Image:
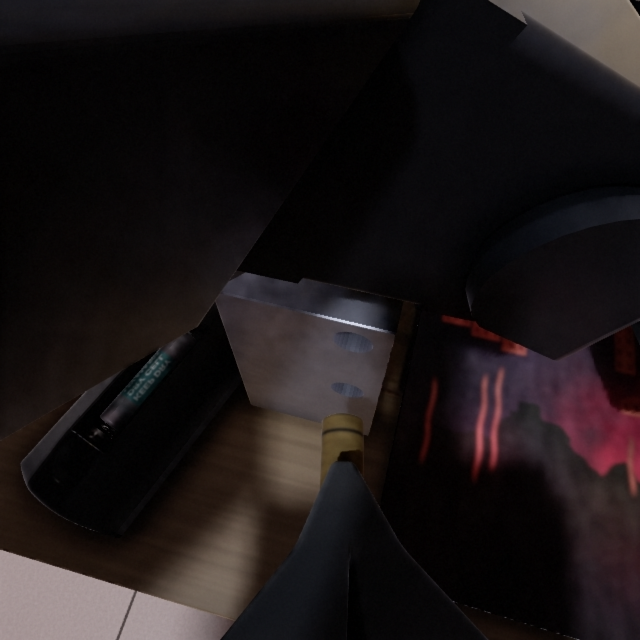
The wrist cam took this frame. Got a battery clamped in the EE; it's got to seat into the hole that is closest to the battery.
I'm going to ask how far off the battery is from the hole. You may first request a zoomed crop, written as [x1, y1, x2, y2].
[230, 270, 450, 490]
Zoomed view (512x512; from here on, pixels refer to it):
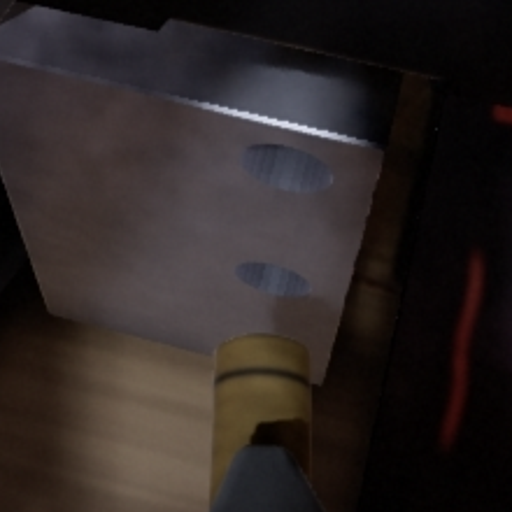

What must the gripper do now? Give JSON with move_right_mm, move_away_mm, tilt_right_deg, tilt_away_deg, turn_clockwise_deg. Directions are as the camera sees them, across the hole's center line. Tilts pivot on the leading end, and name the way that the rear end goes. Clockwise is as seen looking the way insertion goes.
{"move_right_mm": -2.3, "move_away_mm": -1.0, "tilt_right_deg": -13, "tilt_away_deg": 5, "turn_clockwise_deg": 0}

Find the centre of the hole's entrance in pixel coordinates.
(285, 168)

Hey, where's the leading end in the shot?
(262, 340)

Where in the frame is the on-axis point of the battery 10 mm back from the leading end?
(261, 432)

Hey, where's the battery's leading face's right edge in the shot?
(308, 343)

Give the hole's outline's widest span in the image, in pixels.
96

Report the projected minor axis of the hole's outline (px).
43

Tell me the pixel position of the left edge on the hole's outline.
(239, 156)

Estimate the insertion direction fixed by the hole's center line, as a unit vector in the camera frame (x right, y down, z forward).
[0.26, -0.84, 0.47]

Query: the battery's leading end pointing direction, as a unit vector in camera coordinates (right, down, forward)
[0.03, -0.84, 0.54]

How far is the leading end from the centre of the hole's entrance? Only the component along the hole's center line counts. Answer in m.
0.0200 m

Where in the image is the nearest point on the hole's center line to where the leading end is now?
(241, 331)

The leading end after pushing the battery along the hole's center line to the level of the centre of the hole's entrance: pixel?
(304, 178)

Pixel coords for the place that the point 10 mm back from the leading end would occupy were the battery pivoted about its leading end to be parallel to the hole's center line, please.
(238, 430)

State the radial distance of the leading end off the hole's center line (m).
0.0026
